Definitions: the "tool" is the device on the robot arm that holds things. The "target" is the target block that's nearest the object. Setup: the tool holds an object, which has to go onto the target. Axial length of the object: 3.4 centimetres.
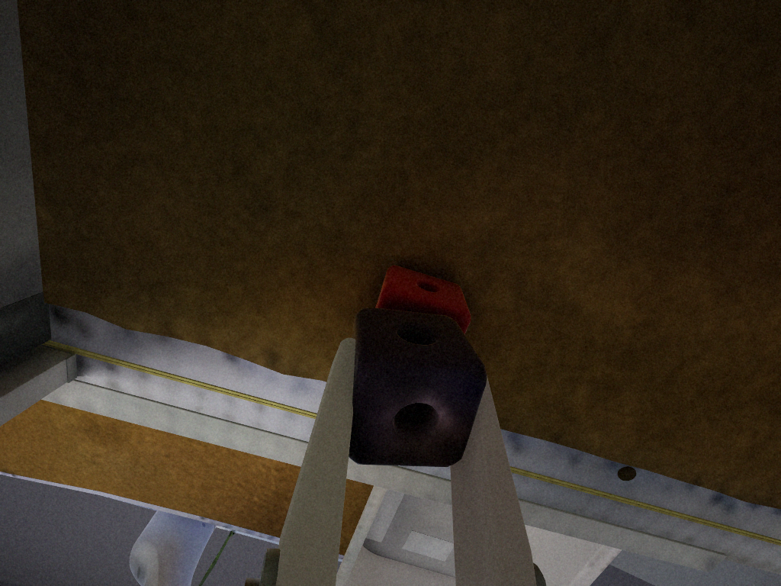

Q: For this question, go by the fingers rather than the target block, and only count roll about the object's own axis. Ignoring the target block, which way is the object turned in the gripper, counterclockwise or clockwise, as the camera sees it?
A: It's turned counterclockwise in the gripper.
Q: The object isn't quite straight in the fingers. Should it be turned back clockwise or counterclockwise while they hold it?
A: It should be turned back clockwise, 5 degrees.
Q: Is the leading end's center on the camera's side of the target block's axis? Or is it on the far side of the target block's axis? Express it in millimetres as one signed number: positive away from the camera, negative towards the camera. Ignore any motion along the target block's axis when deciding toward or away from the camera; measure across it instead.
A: 1
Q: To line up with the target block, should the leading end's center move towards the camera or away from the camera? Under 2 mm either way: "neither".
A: neither
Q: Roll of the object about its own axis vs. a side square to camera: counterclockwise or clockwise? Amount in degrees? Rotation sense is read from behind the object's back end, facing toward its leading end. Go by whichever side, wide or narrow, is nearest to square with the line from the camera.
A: clockwise, 23°
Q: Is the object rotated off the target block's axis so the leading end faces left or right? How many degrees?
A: left, 11°
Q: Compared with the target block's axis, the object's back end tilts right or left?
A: right
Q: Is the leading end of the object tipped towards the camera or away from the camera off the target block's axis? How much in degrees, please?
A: 0°
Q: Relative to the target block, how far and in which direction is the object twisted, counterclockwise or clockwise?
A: It's twisted 6° counterclockwise.
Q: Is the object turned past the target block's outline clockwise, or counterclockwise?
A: counterclockwise
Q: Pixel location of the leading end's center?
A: [397, 352]
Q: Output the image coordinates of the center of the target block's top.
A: [413, 343]
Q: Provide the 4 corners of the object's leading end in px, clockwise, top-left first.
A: [357, 303], [454, 314], [433, 394], [343, 388]
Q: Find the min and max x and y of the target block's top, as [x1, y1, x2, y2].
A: [360, 291, 471, 390]
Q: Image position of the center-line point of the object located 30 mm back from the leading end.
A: [413, 411]
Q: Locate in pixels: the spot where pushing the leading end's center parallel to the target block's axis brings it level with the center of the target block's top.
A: [398, 344]
